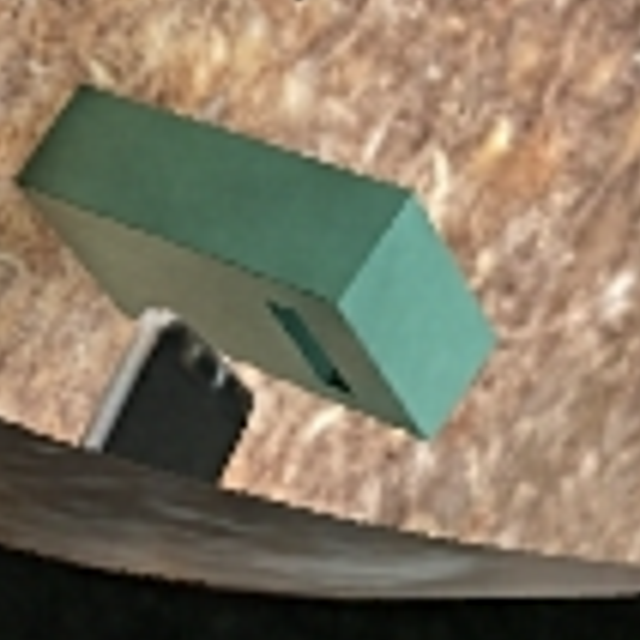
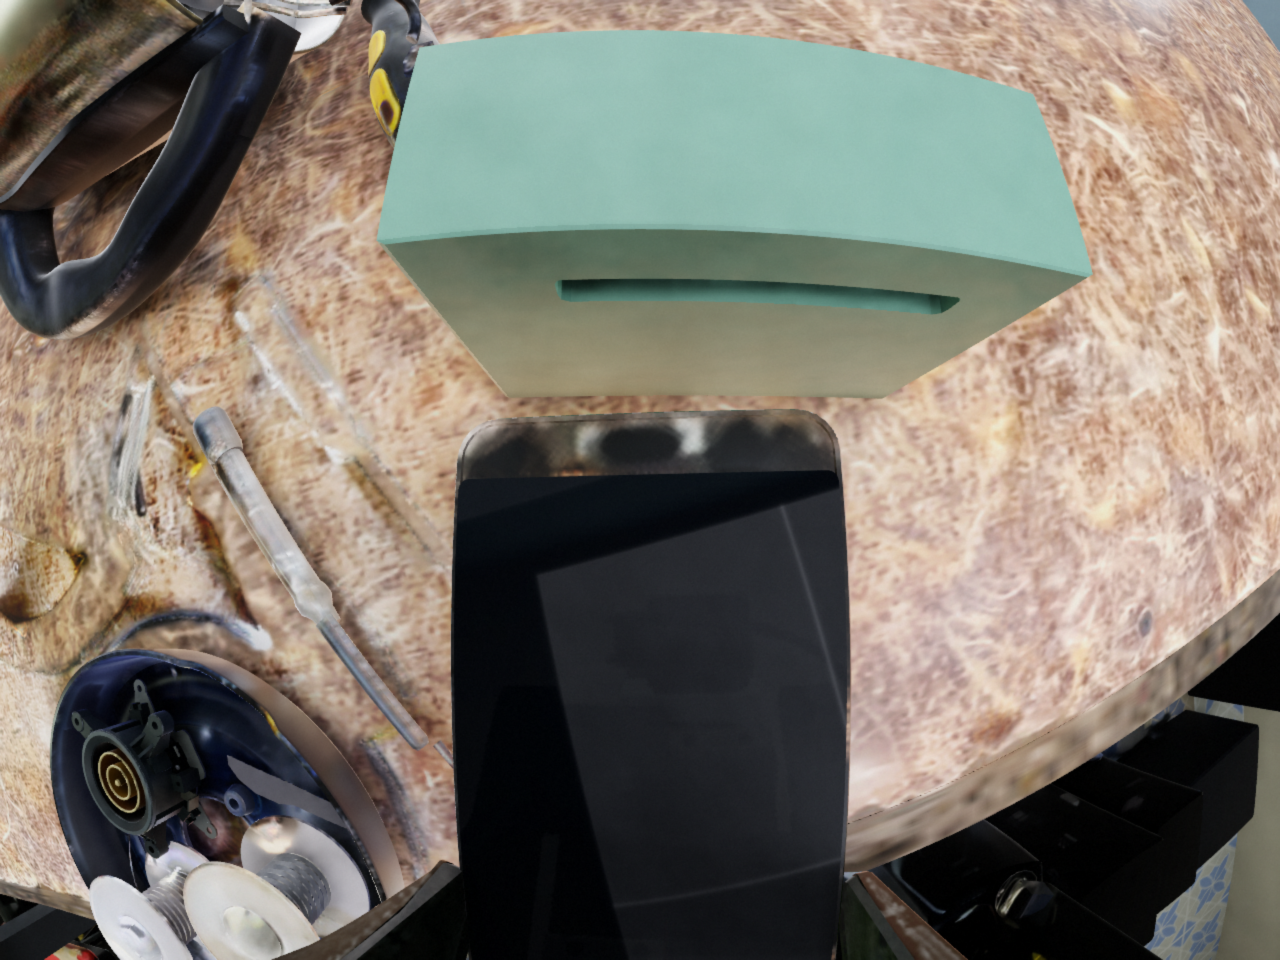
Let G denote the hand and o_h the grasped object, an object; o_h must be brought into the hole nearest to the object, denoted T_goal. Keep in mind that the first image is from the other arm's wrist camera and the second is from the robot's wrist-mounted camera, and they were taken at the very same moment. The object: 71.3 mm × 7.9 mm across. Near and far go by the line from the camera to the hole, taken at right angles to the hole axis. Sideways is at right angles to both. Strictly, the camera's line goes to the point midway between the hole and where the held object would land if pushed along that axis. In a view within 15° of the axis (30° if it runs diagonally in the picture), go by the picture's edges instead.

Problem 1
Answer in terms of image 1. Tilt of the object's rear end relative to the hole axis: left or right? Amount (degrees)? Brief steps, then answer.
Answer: Leading end at (205, 349)
30 mm back along its center line: (165, 429)
If it were straight, that would be at (154, 425)
The difference has a component of 12.2 px right
At about 3.9 px/mm, that's 12.2 / 3.9 = 3.1 mm
Its rear end leans asin(3.1 / 30) = 6° that way, so its leading end points left
Final answer: Right, 6 deg
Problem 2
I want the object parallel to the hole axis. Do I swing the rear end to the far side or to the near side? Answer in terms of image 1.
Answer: Far side
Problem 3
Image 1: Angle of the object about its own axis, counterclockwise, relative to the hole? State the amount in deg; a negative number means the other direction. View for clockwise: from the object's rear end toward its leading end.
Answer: 6
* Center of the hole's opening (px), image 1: (310, 349)
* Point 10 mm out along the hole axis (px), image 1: (293, 374)
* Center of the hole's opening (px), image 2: (769, 292)
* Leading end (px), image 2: (645, 416)
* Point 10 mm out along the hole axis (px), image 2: (773, 347)
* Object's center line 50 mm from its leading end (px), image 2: (647, 691)
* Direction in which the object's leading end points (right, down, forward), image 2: [-0.01, -0.98, 0.21]
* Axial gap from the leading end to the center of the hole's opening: 18.7 mm
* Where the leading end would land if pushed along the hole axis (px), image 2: (644, 323)
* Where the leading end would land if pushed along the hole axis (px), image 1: (237, 302)
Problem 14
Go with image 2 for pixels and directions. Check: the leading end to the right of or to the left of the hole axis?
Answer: Left
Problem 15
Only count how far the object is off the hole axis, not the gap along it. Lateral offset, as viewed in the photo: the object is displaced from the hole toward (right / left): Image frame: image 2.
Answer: Left
